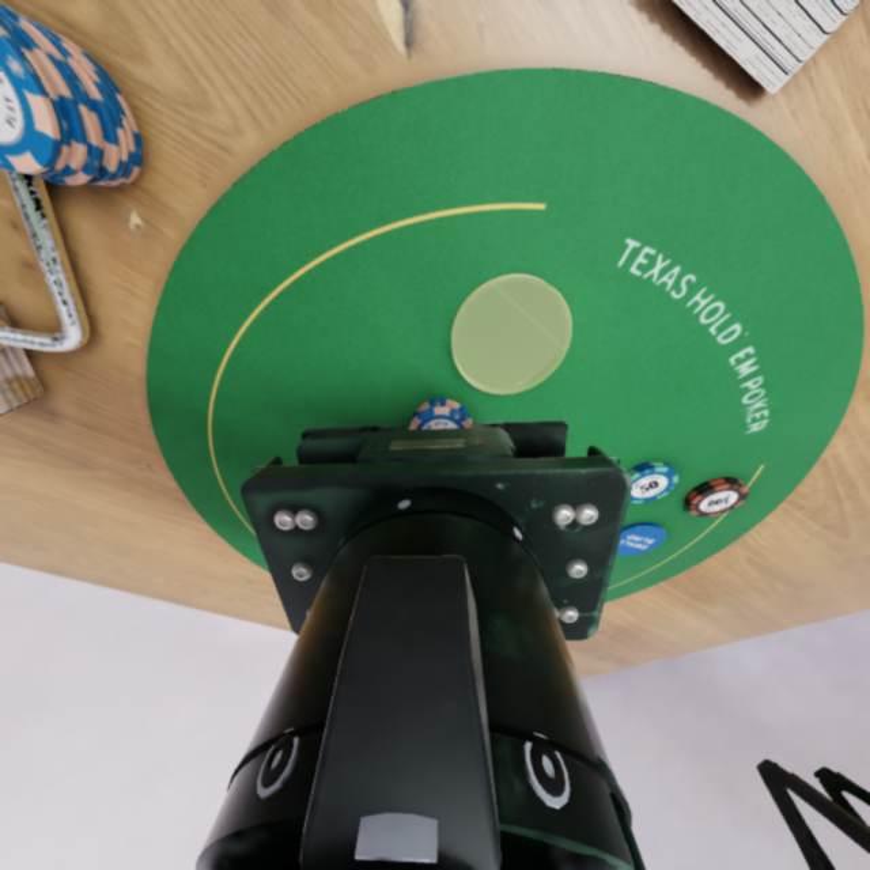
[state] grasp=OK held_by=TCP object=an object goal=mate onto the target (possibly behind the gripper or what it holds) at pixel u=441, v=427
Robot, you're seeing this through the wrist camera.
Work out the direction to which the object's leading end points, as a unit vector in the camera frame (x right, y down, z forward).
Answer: [0.03, -0.51, 0.86]
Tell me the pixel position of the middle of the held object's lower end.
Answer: (440, 435)
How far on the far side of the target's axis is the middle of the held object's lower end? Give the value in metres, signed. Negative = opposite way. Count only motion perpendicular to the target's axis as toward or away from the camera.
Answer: -0.0032
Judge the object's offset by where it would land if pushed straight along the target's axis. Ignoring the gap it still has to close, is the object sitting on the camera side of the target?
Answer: Yes
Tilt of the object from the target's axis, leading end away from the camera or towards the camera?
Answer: away
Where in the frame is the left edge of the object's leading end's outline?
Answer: (408, 435)
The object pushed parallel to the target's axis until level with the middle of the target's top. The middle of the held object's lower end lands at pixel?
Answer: (440, 423)
